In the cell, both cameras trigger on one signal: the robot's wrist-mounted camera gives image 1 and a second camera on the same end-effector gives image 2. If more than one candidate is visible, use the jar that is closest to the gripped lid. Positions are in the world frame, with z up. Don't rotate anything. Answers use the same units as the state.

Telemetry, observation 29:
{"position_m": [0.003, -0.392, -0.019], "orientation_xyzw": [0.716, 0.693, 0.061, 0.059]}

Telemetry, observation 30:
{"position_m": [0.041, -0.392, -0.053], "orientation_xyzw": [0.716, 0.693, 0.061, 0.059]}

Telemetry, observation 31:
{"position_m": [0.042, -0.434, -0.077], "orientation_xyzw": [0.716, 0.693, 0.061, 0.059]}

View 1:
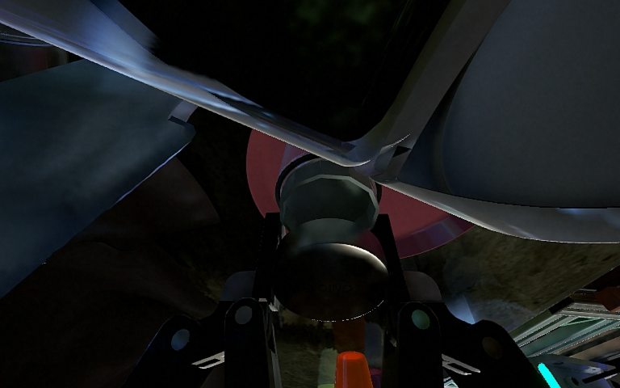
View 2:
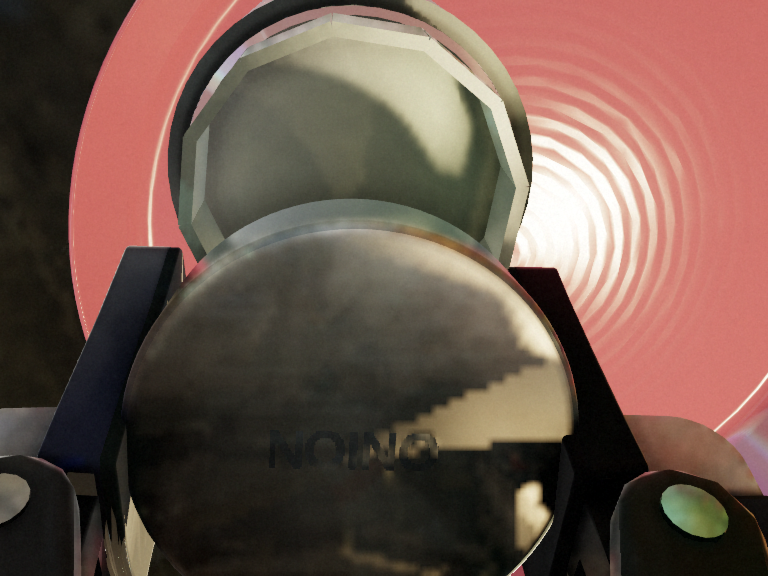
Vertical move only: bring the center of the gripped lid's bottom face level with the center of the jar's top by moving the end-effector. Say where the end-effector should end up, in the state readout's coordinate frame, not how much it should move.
[0.042, -0.434, -0.084]

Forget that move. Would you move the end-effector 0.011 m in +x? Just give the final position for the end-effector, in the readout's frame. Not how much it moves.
[0.053, -0.434, -0.077]
